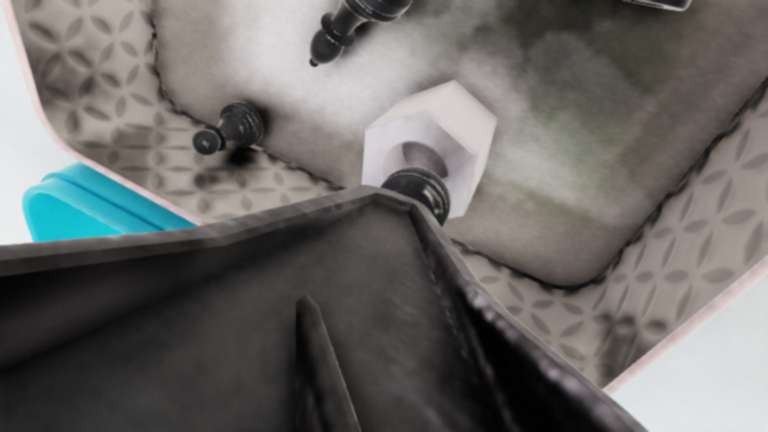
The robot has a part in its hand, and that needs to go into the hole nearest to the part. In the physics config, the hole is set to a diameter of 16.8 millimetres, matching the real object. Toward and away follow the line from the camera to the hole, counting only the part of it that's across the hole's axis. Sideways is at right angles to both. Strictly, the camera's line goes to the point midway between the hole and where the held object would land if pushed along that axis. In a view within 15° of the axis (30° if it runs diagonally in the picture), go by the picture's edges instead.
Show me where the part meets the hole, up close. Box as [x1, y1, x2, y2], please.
[340, 80, 520, 260]
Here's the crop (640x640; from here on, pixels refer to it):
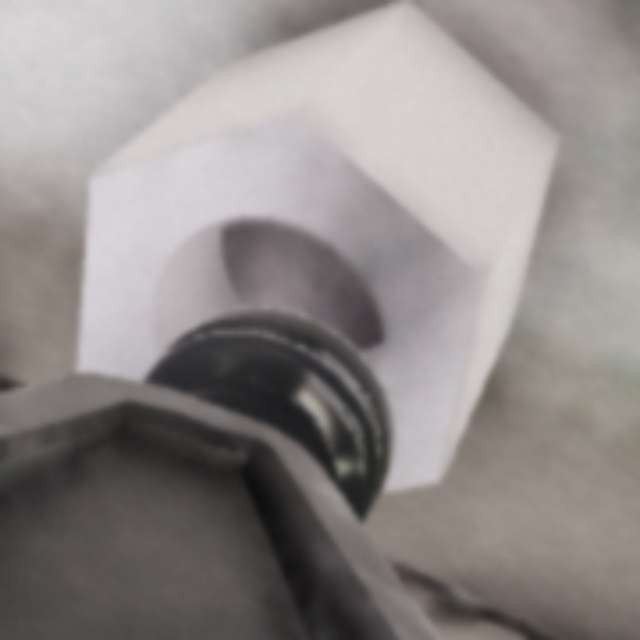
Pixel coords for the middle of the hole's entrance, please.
[264, 333]
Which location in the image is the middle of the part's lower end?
[273, 420]
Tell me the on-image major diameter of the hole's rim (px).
245 px
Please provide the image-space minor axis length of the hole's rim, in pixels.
210 px
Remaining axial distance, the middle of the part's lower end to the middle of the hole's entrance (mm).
11.1 mm
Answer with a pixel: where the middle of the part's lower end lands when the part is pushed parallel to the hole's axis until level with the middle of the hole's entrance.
[323, 345]
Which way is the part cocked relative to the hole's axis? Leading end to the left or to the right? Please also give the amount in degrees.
right, 0.2 deg
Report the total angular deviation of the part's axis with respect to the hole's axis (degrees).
0.2 deg
